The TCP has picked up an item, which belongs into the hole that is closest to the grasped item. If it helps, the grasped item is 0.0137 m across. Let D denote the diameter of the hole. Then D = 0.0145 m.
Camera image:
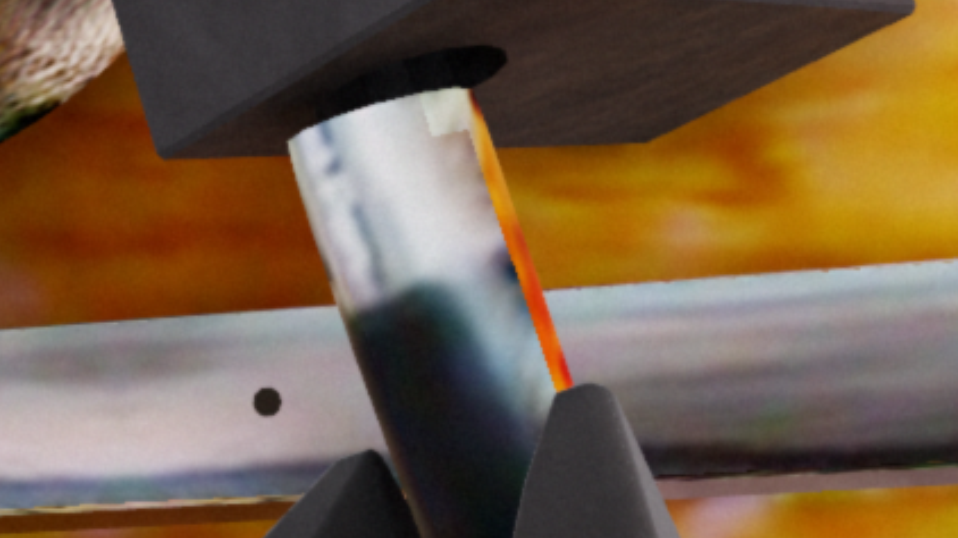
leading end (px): x=379, y=115
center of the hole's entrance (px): x=411, y=86
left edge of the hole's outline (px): x=312, y=117
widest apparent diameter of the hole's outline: 203 px
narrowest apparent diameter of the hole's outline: 52 px
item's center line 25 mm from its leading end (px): x=494, y=465
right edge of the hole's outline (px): x=509, y=55
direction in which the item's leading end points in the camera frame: [-0.31, -0.95, 0.06]
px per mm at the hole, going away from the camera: 3.7
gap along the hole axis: 0.22 cm
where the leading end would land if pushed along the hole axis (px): x=370, y=84
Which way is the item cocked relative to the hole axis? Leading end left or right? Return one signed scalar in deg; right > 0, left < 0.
-0.5
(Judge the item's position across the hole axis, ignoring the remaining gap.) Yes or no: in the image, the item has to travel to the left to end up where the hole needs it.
No
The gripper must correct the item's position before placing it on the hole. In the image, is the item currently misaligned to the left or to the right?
To the left
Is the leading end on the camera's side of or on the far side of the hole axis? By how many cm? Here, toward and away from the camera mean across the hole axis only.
camera's side, 0.37 cm
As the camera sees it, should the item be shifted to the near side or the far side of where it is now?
the far side
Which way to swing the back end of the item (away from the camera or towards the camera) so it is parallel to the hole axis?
towards
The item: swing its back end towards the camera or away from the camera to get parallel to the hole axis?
towards
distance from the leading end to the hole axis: 0.46 cm
